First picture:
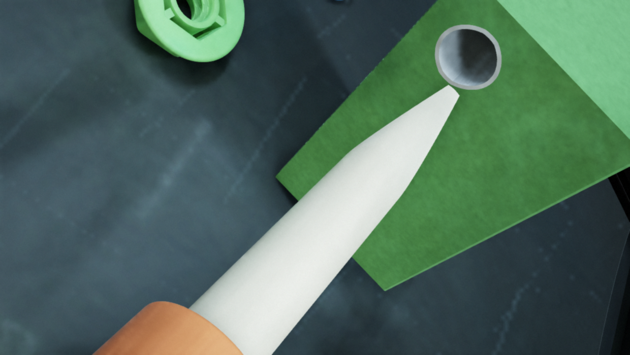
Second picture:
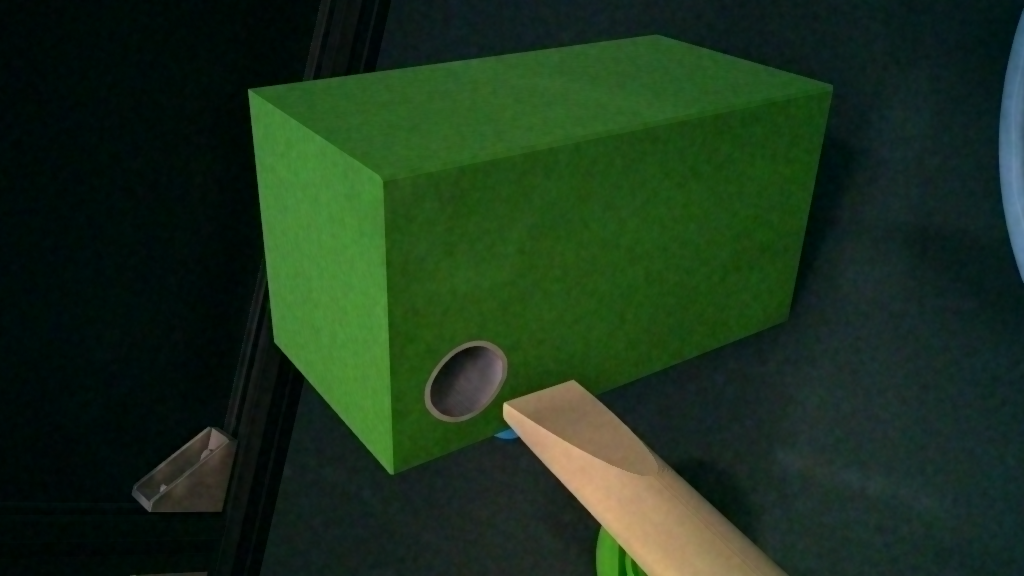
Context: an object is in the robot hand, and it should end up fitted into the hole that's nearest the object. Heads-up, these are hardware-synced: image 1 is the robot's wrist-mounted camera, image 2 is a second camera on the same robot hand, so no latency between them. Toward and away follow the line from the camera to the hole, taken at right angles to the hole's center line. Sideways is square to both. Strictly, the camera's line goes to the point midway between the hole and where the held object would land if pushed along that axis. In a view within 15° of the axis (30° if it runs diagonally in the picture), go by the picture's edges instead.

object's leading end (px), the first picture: (435, 107)
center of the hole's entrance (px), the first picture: (467, 58)
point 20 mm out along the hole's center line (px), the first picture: (425, 101)
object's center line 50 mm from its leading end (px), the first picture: (311, 243)
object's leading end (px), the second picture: (537, 397)
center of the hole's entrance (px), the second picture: (467, 381)
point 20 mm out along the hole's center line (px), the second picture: (537, 443)
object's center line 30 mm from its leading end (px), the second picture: (652, 512)
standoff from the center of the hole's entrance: 13.3 mm
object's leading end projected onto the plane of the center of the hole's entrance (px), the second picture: (491, 359)
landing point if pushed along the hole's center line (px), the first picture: (462, 79)
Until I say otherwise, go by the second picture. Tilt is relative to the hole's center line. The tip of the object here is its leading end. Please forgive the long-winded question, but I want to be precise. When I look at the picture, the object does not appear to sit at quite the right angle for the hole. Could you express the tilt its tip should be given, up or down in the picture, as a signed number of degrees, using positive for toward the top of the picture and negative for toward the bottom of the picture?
-4°
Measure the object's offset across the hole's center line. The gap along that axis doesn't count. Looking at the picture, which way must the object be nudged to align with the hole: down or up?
Down
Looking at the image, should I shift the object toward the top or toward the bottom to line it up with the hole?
Shift it toward the bottom of the image.
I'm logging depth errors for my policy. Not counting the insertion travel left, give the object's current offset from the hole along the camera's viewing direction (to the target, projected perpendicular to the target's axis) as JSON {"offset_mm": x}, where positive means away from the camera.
{"offset_mm": 1.0}
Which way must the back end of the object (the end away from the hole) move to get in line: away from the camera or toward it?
Away from the camera
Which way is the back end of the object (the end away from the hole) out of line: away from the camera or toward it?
Toward it
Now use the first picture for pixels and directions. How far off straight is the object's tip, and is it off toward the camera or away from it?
6°, away from the camera
